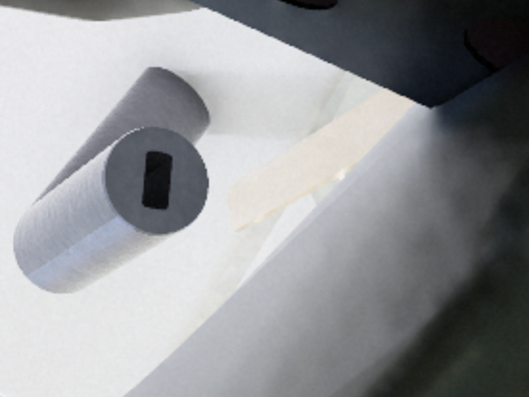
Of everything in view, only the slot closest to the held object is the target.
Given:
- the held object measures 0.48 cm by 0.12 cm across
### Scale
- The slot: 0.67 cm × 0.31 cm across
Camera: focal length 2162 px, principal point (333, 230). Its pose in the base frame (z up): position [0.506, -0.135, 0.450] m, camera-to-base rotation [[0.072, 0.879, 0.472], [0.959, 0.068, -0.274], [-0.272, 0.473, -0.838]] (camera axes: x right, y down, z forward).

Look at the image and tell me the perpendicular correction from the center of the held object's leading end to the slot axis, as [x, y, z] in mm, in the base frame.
[-6.5, -1.2, -5.4]
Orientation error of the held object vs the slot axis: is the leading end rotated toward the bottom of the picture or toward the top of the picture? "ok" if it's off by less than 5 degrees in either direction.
ok
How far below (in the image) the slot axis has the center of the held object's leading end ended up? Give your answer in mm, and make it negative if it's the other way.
9
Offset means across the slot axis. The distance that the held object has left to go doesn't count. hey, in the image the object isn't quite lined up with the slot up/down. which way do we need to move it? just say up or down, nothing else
up
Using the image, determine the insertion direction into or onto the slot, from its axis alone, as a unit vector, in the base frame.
[0.57, -0.61, -0.55]
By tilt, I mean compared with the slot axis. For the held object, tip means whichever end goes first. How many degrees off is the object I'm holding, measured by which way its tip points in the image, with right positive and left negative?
3°
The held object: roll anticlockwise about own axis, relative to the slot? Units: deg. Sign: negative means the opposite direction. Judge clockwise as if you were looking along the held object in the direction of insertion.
13
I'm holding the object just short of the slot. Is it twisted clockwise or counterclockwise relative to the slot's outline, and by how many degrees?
Counterclockwise, 13 degrees.
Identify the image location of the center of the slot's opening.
(157, 180)
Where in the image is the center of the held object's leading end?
(234, 209)
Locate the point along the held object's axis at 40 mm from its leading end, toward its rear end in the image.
(377, 124)
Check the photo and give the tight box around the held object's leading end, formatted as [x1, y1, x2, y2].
[226, 186, 241, 232]
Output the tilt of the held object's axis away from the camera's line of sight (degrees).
21 degrees
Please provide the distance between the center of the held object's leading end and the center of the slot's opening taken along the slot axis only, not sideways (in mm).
24 mm
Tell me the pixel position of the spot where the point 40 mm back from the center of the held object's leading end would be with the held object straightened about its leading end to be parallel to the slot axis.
(399, 113)
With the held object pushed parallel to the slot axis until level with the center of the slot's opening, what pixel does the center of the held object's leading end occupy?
(157, 254)
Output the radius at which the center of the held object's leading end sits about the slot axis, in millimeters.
9 mm
